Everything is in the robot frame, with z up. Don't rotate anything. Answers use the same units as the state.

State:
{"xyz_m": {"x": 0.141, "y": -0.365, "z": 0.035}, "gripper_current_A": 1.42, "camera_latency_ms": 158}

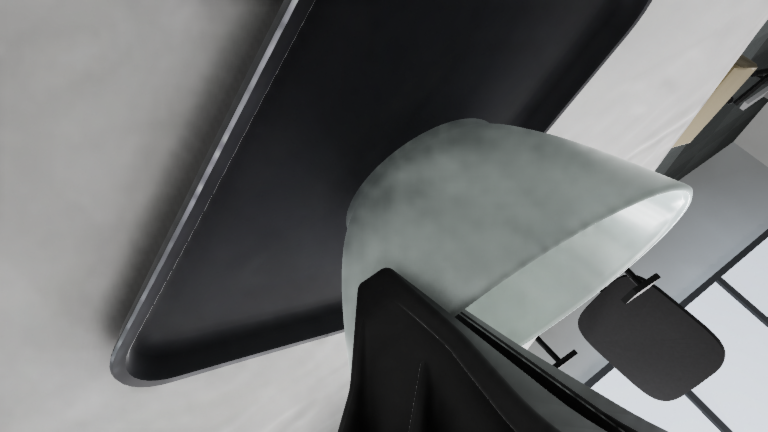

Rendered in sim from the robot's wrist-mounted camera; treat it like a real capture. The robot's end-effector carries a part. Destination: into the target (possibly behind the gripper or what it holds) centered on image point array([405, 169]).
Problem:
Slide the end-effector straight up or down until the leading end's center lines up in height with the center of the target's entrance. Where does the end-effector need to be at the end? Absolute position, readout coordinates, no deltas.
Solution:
{"x": 0.141, "y": -0.365, "z": 0.029}

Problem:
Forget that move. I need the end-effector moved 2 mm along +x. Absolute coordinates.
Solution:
{"x": 0.143, "y": -0.365, "z": 0.035}
